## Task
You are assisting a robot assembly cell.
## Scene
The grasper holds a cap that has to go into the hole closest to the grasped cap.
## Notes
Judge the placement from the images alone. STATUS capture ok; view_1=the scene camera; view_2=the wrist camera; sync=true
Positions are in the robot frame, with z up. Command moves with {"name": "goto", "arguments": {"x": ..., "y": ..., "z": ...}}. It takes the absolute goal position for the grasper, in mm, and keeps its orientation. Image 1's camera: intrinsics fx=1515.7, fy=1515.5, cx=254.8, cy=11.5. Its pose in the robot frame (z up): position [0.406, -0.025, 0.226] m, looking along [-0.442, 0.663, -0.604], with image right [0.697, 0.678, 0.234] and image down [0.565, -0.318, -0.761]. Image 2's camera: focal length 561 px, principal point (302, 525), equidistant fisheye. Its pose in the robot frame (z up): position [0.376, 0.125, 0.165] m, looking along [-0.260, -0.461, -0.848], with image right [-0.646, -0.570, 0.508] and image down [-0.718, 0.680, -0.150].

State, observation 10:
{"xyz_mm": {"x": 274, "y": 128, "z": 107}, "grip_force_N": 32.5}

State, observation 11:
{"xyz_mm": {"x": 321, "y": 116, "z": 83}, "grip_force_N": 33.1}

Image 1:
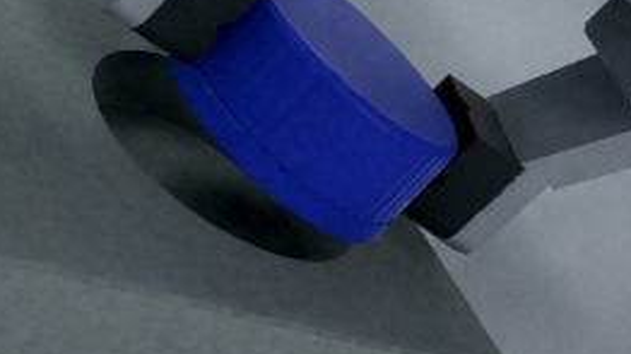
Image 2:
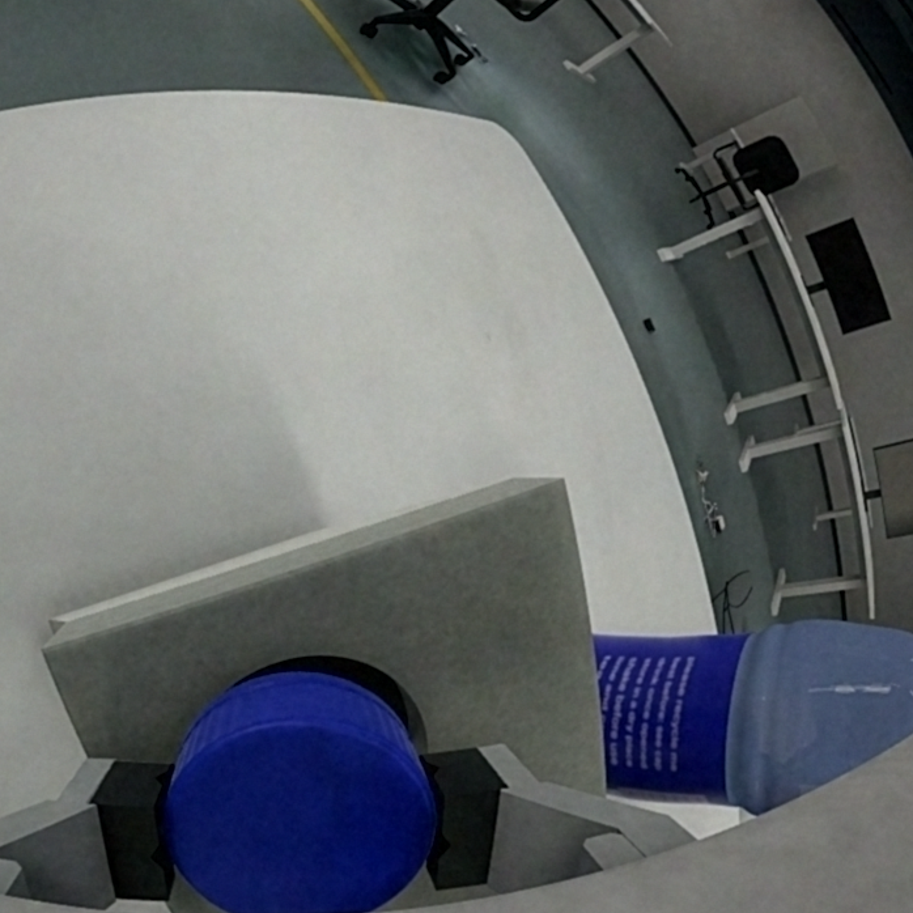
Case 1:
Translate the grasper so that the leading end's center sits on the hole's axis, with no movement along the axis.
{"name": "goto", "arguments": {"x": 317, "y": 115, "z": 84}}
